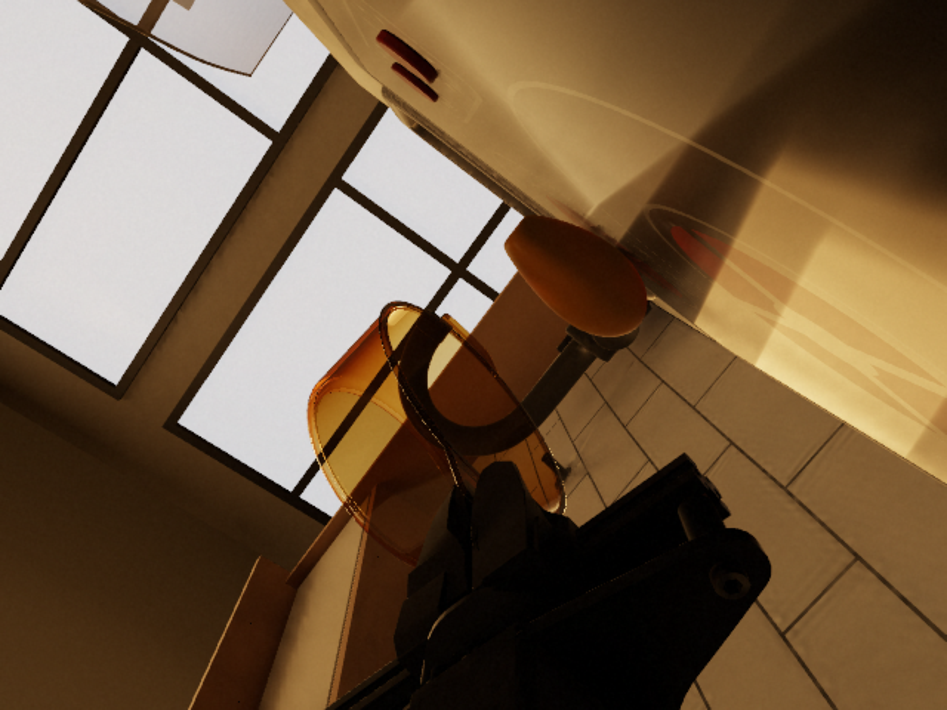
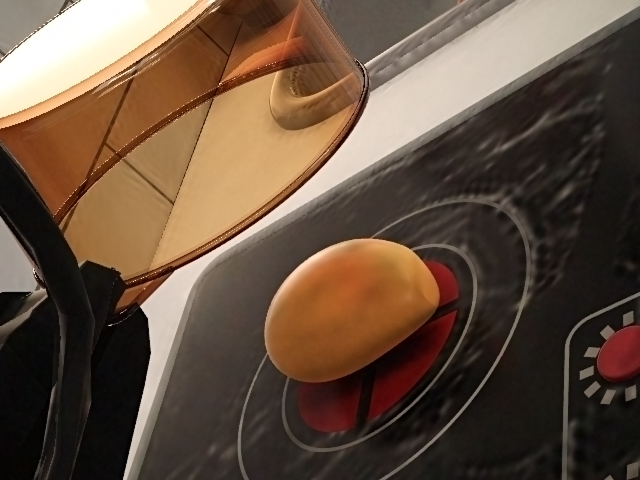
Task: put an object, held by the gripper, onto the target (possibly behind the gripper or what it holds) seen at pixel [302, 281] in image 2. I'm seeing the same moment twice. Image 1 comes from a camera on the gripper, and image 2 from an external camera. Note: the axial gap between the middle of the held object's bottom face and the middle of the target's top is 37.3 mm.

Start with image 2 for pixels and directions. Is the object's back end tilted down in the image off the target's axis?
no
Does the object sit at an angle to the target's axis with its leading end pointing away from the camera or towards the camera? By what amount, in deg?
1° away
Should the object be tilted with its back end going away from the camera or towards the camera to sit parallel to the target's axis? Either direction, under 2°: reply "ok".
ok
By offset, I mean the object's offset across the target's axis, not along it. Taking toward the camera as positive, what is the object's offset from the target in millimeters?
1.1 mm
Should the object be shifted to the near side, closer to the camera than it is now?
No
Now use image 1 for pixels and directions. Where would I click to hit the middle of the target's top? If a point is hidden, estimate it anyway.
(561, 316)
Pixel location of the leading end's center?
(479, 404)
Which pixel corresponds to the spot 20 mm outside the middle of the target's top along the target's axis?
(521, 367)
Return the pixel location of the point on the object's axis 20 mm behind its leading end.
(433, 441)
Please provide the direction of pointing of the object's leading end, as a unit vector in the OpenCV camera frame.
[0.74, -0.62, -0.26]
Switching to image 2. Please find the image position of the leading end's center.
(200, 170)
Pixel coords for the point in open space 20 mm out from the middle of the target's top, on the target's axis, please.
(243, 228)
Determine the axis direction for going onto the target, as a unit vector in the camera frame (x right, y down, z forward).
[0.66, 0.62, 0.42]
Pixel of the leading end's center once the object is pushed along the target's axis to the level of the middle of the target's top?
(313, 273)
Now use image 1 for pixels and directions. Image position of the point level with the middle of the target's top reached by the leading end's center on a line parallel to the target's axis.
(552, 309)
